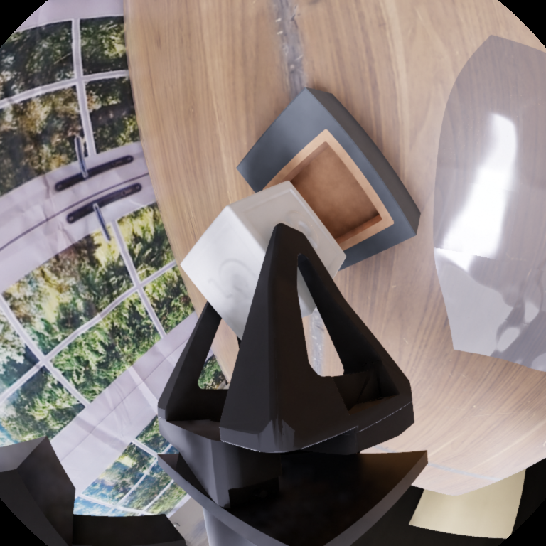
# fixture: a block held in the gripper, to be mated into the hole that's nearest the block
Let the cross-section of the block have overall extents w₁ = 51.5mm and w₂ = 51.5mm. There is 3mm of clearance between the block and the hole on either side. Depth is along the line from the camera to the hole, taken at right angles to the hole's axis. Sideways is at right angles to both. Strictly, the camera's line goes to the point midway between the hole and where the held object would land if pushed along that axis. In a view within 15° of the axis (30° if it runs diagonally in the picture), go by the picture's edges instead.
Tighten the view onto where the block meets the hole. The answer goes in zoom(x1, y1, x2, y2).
zoom(180, 110, 450, 380)
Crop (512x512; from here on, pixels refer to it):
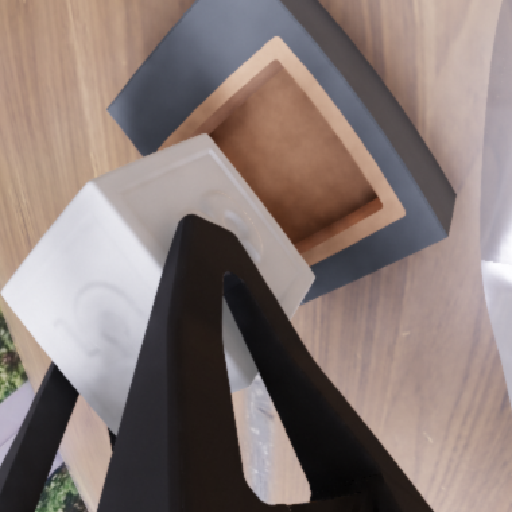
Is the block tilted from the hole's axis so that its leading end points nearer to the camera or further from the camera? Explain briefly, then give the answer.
If it were straight, the block would be seen about 42° from end-on
It's seen about 36° from end-on
Its back end leans 42 - 36 = 6° nearer to the camera, so its leading end points further from the camera
Answer: further
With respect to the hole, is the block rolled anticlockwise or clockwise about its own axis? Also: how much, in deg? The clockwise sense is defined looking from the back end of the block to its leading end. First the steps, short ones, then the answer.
Across its leading end, its midline runs from [153, 181] to [253, 311]
Matched to the hole, that would run from [154, 181] to [252, 312]
So it's rolled about 1° anticlockwise
Answer: anticlockwise, 1 deg
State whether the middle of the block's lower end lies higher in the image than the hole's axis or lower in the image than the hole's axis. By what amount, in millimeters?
lower, 5.8 mm
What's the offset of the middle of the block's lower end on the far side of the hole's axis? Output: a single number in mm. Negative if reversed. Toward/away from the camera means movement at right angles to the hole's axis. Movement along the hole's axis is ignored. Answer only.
15.0
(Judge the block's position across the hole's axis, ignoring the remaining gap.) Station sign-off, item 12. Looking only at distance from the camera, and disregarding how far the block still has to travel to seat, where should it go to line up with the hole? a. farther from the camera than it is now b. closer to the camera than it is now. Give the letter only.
b
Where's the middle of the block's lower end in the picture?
[204, 246]
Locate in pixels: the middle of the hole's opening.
[269, 175]
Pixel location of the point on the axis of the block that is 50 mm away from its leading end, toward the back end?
[105, 331]
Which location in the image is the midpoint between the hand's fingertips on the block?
[142, 280]
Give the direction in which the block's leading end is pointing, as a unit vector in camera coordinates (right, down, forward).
[0.49, -0.48, 0.73]
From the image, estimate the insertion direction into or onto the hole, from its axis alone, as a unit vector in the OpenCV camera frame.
[0.57, -0.51, 0.65]
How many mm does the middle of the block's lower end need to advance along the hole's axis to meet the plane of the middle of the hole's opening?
31.3 mm
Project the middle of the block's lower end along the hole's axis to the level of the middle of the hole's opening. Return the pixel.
[250, 210]
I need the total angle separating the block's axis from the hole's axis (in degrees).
7 deg
